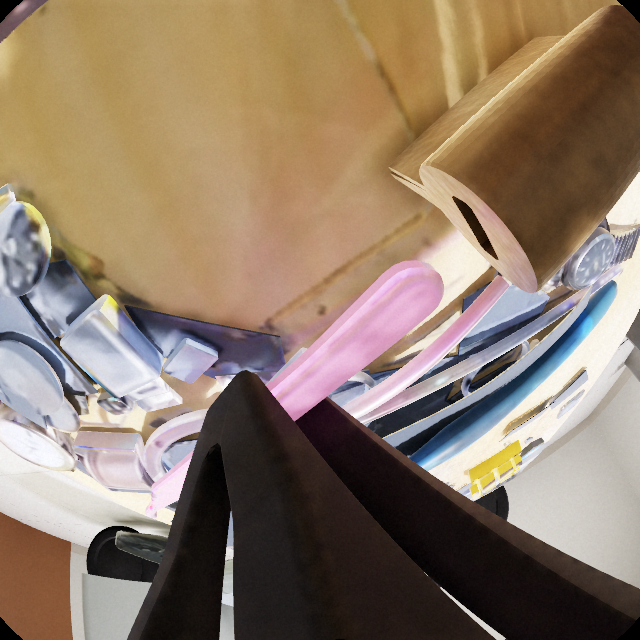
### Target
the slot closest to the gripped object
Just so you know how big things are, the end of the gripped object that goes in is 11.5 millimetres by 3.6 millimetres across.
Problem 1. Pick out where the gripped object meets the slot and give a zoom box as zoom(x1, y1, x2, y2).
zoom(150, 90, 510, 450)
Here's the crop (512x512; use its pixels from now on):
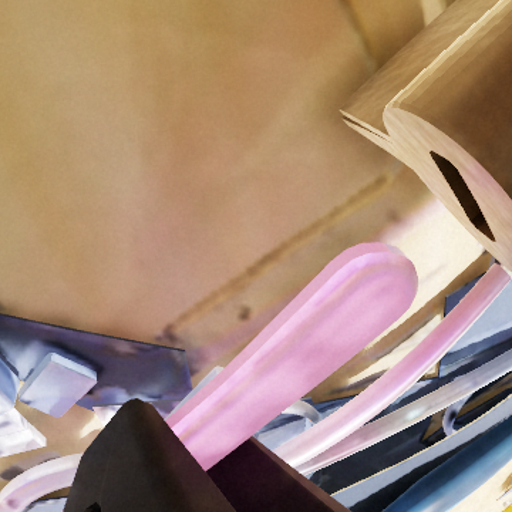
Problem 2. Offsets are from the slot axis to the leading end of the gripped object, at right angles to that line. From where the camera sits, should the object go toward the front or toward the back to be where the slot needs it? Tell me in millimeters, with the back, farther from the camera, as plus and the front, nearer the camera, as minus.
-3 mm
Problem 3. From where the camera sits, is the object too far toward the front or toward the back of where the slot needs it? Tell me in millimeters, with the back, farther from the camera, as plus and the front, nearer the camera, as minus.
+3 mm
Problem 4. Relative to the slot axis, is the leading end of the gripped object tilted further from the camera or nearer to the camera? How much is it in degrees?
1° nearer
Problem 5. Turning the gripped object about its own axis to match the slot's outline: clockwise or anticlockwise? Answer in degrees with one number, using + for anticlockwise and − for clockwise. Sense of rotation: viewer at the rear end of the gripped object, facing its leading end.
-2
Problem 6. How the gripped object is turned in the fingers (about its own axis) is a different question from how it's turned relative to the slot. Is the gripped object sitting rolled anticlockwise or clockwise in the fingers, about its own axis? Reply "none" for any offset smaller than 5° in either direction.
none
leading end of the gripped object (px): [409, 257]
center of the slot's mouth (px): [465, 199]
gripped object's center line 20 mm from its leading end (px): [273, 377]
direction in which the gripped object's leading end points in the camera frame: [0.68, -0.64, -0.36]
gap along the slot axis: 8 mm
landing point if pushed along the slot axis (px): [463, 205]
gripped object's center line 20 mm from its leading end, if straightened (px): [274, 379]
